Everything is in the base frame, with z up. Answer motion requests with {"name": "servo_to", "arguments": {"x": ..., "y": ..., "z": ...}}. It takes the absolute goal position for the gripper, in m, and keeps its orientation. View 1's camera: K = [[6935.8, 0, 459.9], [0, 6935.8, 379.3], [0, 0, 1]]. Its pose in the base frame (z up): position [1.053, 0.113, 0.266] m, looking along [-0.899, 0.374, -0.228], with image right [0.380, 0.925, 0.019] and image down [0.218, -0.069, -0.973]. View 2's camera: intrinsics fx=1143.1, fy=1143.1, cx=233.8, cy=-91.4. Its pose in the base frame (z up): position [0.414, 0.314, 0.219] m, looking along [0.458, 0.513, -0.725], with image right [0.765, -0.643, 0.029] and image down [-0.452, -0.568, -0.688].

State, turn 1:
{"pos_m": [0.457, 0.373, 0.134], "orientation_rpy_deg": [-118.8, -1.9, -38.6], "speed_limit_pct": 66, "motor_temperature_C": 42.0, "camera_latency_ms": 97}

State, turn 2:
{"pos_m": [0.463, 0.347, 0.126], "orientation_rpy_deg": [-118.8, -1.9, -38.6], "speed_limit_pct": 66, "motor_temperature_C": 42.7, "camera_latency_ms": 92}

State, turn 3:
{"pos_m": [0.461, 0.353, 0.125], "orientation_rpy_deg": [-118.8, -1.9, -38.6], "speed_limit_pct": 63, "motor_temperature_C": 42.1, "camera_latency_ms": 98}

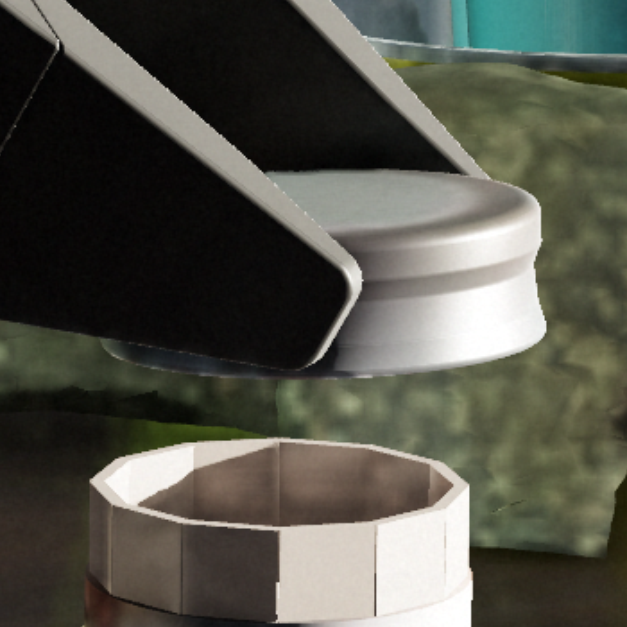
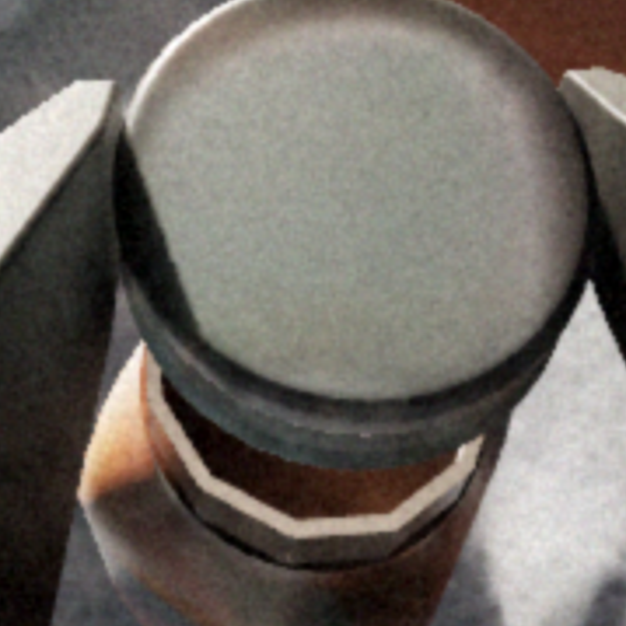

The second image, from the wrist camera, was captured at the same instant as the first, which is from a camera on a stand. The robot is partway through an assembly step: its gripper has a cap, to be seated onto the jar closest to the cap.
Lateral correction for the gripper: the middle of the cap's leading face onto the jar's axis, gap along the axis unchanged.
{"name": "servo_to", "arguments": {"x": 0.457, "y": 0.350, "z": 0.125}}
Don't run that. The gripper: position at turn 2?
[0.463, 0.347, 0.126]
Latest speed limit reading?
63%
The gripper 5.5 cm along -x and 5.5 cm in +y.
{"name": "servo_to", "arguments": {"x": 0.406, "y": 0.408, "z": 0.125}}
